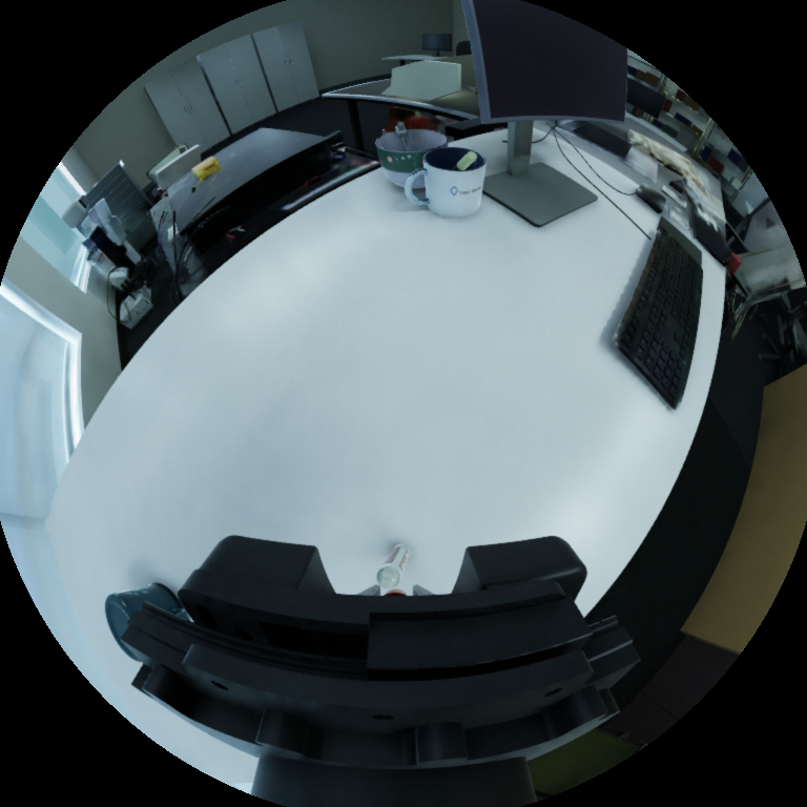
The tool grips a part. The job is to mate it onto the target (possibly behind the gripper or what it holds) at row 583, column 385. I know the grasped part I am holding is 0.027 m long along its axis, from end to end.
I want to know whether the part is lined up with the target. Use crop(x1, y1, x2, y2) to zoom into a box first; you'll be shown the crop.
crop(360, 550, 470, 660)
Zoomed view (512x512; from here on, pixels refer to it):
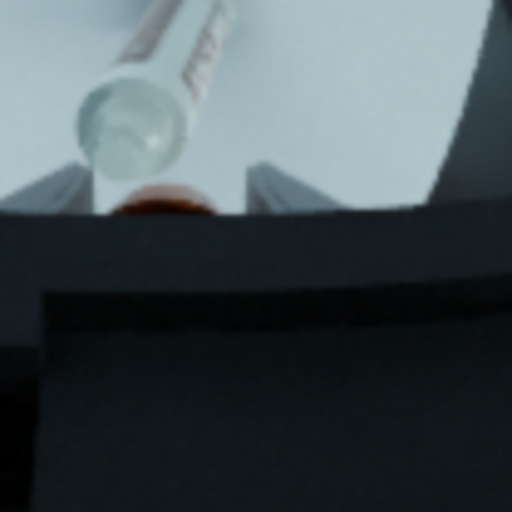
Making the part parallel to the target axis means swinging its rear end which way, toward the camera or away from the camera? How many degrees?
Can't tell exactly from this view: somewhere between 13° toward and 21° away. I'd look again from closer, or from another side.
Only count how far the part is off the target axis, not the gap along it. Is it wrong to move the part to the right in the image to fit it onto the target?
Yes
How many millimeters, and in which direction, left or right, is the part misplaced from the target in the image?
10 mm, right
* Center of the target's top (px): (115, 159)
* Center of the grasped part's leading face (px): (170, 238)
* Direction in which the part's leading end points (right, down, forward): [0.04, 0.43, 0.90]
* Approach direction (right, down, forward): [0.06, 0.30, 0.95]
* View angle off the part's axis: 14°
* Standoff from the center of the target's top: 29 mm
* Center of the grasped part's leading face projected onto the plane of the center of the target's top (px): (187, 166)
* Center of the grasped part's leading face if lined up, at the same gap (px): (85, 229)
